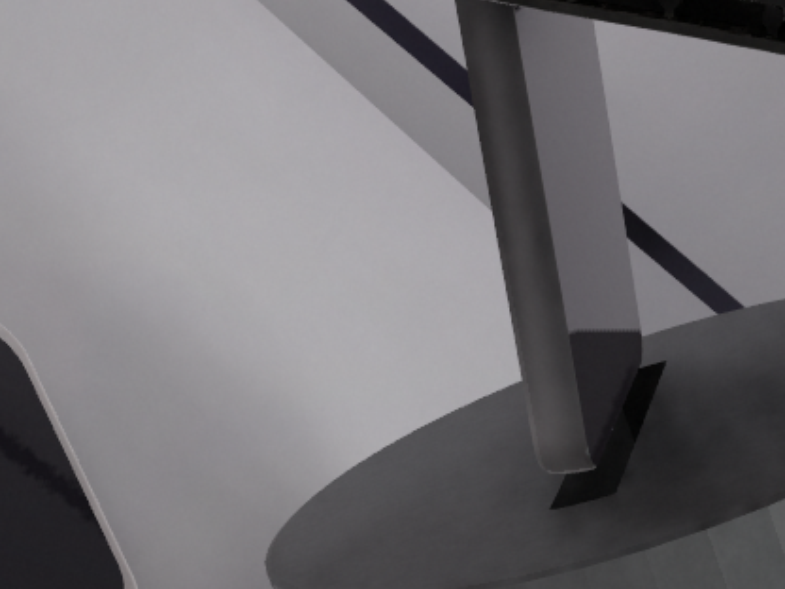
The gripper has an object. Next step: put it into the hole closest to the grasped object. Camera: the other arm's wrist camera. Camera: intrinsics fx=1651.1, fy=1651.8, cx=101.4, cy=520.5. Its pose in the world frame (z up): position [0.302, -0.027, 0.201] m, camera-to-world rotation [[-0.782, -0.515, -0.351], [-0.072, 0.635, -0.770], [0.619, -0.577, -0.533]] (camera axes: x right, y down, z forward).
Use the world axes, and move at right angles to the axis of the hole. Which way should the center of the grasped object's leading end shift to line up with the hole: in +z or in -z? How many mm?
1.8 mm +z

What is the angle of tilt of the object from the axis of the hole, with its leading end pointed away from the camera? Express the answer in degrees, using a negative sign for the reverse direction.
2.1

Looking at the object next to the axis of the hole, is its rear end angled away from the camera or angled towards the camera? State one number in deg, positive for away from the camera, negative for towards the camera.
-2.1

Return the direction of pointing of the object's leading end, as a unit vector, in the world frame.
[-0.76, 0.36, -0.54]

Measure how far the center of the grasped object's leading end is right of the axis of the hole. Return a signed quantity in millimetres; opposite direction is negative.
-1.9

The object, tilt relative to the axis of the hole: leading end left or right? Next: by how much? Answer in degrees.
9.8° left

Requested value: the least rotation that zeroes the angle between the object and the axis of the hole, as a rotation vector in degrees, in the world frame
[4, 9, 0]
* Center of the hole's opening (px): (613, 428)
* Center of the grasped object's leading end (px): (597, 416)
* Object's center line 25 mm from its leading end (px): (575, 281)
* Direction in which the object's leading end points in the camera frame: [0.24, 0.93, 0.28]
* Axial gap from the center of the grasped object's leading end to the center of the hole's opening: 3.0 mm
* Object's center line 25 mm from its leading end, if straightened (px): (551, 287)
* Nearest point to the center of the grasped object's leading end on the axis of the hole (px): (608, 412)
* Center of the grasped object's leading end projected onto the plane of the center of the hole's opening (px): (603, 431)
